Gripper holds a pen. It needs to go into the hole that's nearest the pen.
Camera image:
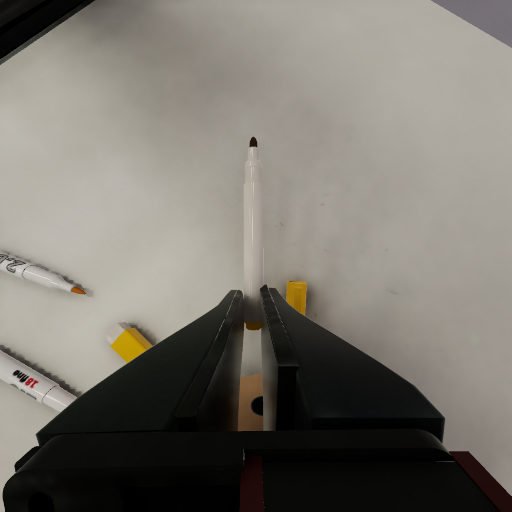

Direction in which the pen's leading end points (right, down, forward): [0.00, 1.00, 0.03]
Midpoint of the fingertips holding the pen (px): (253, 320)
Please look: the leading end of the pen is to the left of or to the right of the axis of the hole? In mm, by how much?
Left, 3.6 mm
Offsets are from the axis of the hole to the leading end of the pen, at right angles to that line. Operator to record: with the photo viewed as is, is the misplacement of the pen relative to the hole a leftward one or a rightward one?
Leftward
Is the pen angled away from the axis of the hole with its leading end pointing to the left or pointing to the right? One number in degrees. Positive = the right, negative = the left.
-0.8
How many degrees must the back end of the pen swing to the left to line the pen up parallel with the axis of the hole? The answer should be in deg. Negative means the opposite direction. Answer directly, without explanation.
0.8
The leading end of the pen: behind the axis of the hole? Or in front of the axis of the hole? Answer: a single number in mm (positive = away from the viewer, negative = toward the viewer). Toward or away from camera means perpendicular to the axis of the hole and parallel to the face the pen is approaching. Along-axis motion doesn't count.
8.2
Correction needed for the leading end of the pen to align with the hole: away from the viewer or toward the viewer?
Toward
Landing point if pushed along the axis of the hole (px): (254, 391)
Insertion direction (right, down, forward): [0.01, 0.98, 0.22]
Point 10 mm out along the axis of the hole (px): (262, 387)
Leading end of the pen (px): (253, 328)
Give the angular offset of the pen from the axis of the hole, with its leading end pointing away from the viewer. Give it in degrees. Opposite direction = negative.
-10.9
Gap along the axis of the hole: 34.6 mm
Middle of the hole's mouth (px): (262, 405)
